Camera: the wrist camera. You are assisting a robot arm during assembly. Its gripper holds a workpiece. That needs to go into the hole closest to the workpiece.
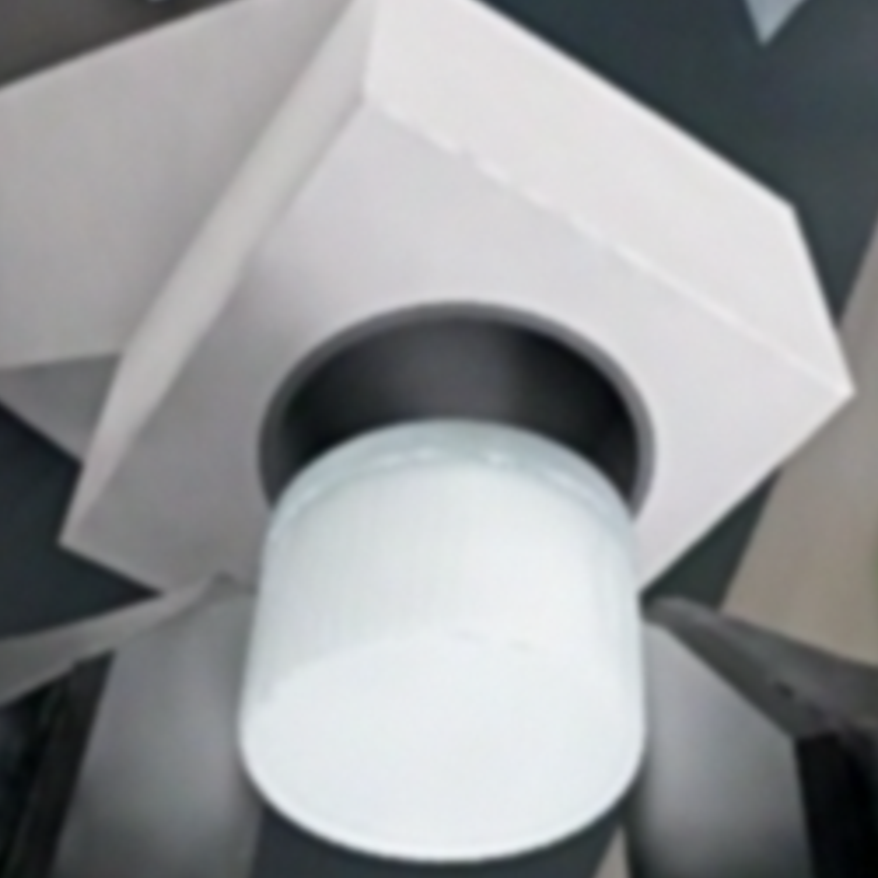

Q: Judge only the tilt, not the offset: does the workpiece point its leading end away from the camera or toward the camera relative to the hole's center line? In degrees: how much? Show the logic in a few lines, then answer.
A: If it were straight, the workpiece would be seen about 45° from end-on
It's seen about 47° from end-on
Its rear end leans 47 - 45 = 2° away from the camera, so its leading end points toward the camera
=> 2 degrees toward
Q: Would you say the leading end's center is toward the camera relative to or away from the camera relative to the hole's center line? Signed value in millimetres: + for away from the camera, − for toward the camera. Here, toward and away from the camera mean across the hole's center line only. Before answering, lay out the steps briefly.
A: Leading end at (449, 561), hole at (455, 468)
Gap along the axis ≈ 8.3 mm
Pushed straight in, it lands at (452, 496)
Its miss has a component of 28.0 px away from the camera
Scale that way ≈ 8.33 px/mm
Offset = 28.0 / 8.33 = 3.4 mm
=> 3.4
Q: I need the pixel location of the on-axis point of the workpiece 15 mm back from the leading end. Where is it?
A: (444, 701)
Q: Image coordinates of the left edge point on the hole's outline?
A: (269, 461)
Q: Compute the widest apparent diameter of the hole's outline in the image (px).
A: 366
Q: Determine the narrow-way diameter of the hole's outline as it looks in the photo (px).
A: 277
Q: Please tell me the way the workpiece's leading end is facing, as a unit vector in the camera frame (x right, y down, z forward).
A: [0.06, -0.66, 0.75]
